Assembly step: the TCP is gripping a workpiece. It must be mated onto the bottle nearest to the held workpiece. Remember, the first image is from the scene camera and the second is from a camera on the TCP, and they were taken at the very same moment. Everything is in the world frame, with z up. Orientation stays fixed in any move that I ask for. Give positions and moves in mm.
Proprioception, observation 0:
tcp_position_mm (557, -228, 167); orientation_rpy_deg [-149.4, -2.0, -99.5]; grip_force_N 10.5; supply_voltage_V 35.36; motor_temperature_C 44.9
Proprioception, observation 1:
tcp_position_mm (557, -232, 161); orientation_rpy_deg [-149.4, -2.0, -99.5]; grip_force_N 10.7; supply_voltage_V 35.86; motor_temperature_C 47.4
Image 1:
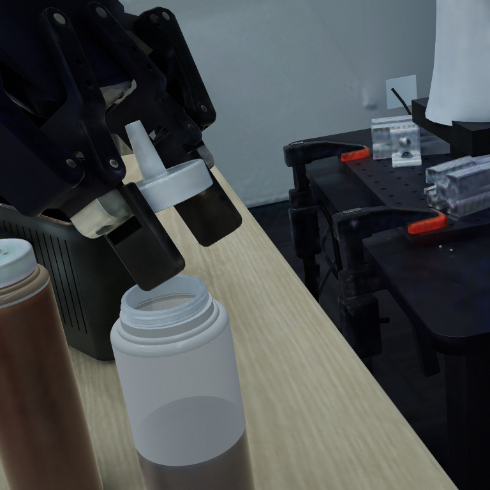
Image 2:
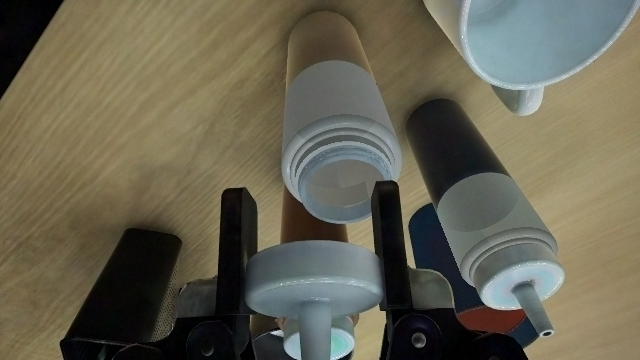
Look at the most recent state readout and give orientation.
[-149.4, -2.0, -99.5]

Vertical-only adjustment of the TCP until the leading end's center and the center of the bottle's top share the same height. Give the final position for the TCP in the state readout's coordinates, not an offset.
(557, -232, 128)

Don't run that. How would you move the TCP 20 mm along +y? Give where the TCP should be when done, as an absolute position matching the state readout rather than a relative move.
(557, -212, 161)
